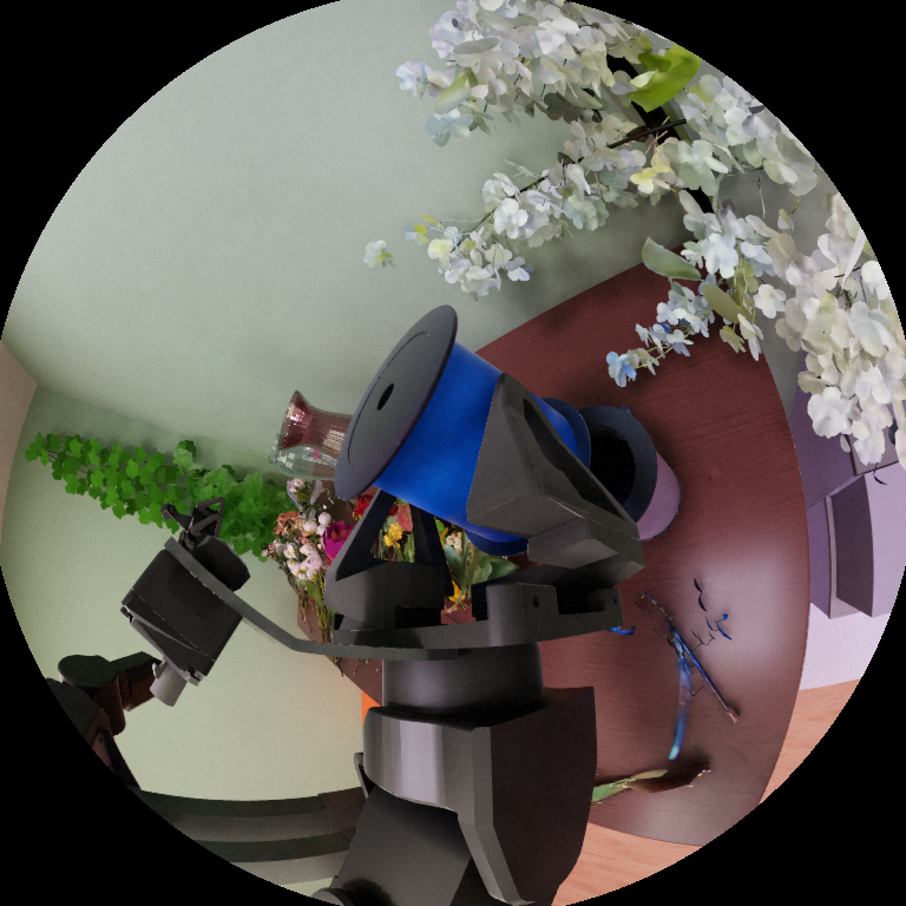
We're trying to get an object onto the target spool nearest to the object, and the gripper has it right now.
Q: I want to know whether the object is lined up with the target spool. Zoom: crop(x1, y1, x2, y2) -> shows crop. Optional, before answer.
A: crop(250, 160, 740, 650)
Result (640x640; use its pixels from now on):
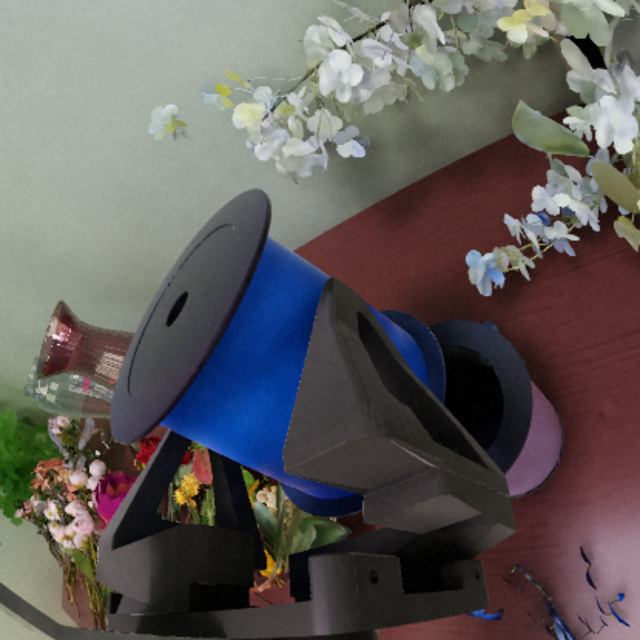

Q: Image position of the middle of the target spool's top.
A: (442,408)

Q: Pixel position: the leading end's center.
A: (349,408)

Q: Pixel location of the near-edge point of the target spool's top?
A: (526,439)

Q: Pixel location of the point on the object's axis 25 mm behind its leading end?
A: (308,384)

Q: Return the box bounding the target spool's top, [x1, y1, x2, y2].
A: [368, 320, 530, 504]

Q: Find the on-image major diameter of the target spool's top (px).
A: 188

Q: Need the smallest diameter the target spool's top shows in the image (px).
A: 160

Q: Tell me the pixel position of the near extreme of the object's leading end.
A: (432,441)

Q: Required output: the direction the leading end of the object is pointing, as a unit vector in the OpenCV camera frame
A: [0.77, 0.42, 0.48]

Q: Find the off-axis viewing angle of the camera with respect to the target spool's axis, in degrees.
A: 30

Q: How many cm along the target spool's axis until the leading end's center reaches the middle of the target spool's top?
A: 3.5 cm

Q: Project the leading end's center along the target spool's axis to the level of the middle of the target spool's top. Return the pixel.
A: (393,422)

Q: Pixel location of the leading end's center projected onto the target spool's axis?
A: (403,391)

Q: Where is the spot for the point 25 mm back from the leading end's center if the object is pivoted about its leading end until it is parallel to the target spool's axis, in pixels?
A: (309,394)

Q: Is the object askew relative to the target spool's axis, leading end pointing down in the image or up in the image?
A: down

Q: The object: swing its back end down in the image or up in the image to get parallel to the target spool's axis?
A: down

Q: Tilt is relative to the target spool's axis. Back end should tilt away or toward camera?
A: toward

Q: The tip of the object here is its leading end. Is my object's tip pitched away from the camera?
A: No.

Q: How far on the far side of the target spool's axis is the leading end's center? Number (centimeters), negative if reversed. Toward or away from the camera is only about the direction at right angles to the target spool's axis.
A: 2.4

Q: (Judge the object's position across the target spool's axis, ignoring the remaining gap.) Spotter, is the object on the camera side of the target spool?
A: No
